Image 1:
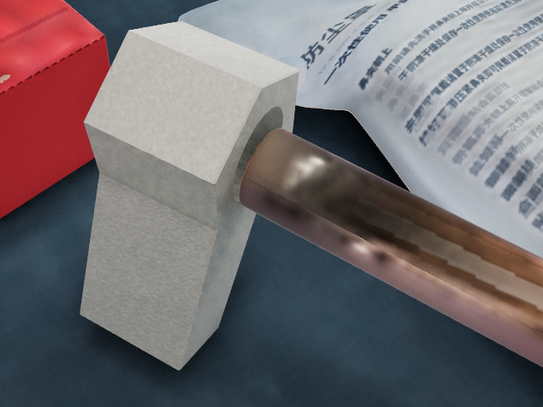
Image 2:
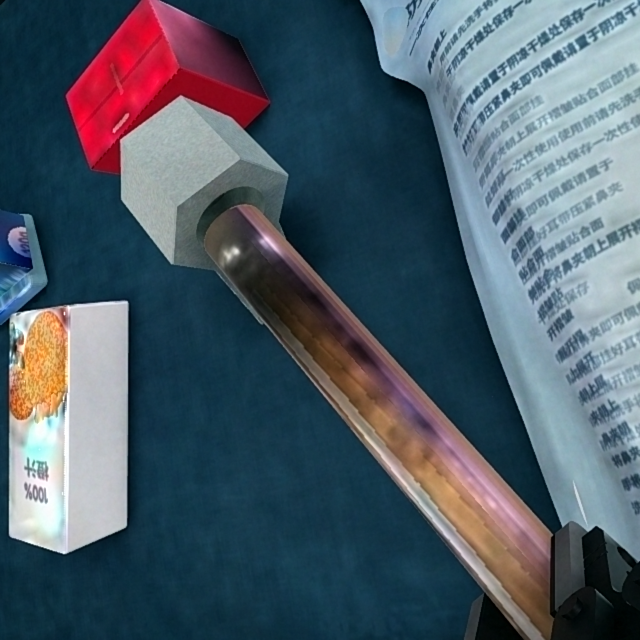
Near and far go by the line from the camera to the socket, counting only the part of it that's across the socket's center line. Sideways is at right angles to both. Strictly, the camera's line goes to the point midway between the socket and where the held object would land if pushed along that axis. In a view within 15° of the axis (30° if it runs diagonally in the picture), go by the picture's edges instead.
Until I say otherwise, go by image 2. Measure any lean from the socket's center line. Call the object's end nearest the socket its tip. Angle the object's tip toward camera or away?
away
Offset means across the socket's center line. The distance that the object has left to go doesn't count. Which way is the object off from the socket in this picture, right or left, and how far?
Left, 2.3 mm
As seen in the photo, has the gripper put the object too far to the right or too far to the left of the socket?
It has put it too far to the left.
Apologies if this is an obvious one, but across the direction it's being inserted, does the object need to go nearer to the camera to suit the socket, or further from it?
nearer
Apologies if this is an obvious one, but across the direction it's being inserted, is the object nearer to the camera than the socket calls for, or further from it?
further
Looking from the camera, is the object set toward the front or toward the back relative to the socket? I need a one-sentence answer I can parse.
It is set toward the back.
